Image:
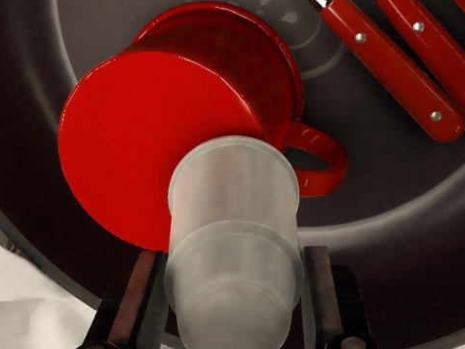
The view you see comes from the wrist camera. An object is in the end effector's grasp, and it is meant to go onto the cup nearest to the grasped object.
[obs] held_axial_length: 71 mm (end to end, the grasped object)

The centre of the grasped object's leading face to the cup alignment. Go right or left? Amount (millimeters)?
28.5 mm left
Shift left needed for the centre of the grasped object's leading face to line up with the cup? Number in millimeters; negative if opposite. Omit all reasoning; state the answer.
+28.5
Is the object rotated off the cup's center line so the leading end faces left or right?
Left
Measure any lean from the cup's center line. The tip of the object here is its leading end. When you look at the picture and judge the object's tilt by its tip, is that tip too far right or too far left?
The tip is too far left.
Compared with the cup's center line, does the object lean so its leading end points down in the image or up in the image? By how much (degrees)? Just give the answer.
0 degrees
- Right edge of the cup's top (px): (269, 163)
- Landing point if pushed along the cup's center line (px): (237, 188)
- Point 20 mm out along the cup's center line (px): (141, 181)
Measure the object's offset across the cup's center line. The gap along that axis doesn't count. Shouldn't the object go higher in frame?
Yes
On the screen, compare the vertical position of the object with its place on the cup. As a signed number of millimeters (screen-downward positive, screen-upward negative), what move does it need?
-10.8 mm
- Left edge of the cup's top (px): (56, 151)
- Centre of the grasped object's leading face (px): (234, 195)
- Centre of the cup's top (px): (160, 157)
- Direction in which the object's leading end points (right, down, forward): [-0.08, -0.29, 0.95]
